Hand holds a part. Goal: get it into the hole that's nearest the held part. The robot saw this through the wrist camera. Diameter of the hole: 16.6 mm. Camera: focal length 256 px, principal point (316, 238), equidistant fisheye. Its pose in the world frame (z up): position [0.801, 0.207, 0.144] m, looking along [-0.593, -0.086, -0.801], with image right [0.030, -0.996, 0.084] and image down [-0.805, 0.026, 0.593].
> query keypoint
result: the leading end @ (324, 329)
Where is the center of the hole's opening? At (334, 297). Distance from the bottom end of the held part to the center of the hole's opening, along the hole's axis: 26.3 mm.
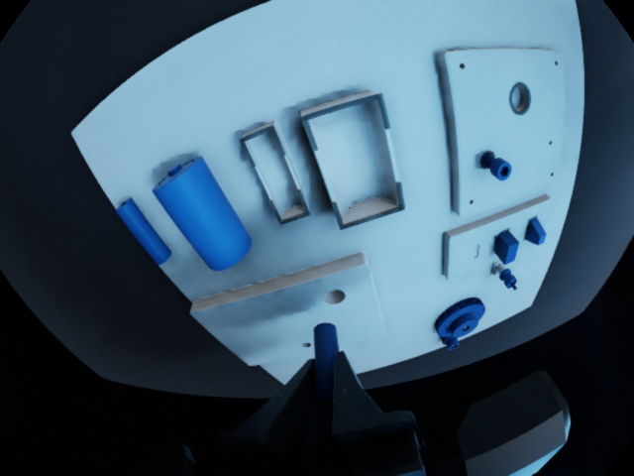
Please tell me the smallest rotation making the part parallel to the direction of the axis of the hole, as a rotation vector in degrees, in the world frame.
[2, -5, 0]

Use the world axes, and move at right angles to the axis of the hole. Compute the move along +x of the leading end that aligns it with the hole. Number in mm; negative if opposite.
2.7

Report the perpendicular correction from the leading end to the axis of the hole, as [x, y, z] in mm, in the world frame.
[2.7, -9.6, 0.0]

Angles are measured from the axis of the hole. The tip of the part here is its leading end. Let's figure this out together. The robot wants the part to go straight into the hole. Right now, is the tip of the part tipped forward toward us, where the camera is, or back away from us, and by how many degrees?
Back away from us, 5 degrees.

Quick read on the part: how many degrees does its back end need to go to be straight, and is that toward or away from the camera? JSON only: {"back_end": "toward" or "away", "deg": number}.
{"back_end": "away", "deg": 5}

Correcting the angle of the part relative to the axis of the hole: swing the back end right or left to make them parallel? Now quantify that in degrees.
1° right

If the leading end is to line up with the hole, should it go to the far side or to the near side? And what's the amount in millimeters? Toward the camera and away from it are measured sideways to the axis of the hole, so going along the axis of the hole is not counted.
1.2 mm to the near side

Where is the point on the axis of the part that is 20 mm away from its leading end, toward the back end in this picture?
(327, 353)

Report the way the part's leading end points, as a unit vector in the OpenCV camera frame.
[-0.05, -0.53, 0.85]

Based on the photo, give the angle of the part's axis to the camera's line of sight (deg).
52

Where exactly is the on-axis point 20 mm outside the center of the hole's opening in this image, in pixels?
(337, 318)

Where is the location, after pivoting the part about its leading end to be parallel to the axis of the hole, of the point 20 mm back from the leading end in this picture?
(328, 354)
